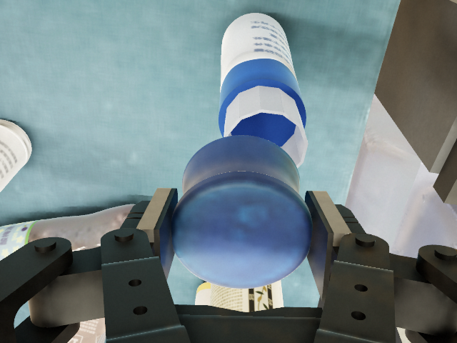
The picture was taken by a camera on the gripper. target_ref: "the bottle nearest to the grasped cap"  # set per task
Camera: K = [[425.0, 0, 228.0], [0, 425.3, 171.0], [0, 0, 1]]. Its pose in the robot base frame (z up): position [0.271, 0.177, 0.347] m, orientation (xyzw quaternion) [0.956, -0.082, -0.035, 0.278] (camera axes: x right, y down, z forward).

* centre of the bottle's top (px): (265, 148)
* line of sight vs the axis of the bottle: 30 degrees
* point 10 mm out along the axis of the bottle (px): (266, 159)
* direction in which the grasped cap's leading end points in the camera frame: [0.02, -0.53, 0.85]

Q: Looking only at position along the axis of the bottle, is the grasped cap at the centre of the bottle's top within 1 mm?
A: no
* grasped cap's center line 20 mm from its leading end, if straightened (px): (241, 218)
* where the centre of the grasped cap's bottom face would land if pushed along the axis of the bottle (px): (240, 145)

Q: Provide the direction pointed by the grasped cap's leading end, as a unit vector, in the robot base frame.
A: [0.00, -0.01, -1.00]

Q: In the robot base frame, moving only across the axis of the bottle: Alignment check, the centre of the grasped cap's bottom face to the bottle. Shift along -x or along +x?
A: +x

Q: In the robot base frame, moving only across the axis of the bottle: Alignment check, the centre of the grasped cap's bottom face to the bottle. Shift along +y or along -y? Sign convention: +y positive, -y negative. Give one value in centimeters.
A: -0.36

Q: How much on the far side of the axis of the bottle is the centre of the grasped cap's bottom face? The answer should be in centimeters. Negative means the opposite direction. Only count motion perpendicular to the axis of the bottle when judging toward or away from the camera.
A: -0.26

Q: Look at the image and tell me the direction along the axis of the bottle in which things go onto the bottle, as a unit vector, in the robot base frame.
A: [0.00, 0.00, -1.00]
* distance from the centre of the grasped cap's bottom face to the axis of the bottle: 1.15 cm
